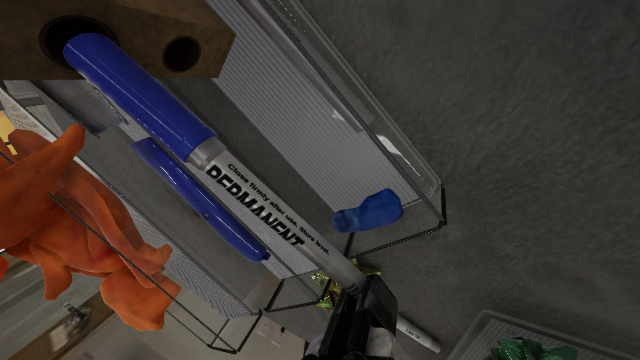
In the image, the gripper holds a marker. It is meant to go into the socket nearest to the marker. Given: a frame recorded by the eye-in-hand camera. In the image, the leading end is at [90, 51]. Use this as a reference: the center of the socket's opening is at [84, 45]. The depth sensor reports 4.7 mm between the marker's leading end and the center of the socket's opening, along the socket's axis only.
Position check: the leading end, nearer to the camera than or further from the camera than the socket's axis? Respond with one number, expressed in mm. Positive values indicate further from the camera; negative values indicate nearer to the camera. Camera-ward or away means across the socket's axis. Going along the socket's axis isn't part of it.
-2.2
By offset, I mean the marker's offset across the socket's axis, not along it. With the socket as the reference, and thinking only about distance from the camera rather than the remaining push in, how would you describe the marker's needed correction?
Further from the camera
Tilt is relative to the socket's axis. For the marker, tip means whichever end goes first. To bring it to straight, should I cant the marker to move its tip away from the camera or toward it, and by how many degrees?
Tip away from the camera, 8.6°
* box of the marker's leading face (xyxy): [61, 31, 114, 68]
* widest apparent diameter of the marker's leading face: 53 px
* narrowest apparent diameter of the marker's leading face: 37 px
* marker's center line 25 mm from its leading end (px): [153, 106]
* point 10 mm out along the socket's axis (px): [107, 67]
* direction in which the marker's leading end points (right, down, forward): [-0.68, -0.69, -0.26]
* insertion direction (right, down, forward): [-0.70, -0.70, -0.10]
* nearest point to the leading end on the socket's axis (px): [95, 55]
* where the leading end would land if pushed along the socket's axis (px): [79, 40]
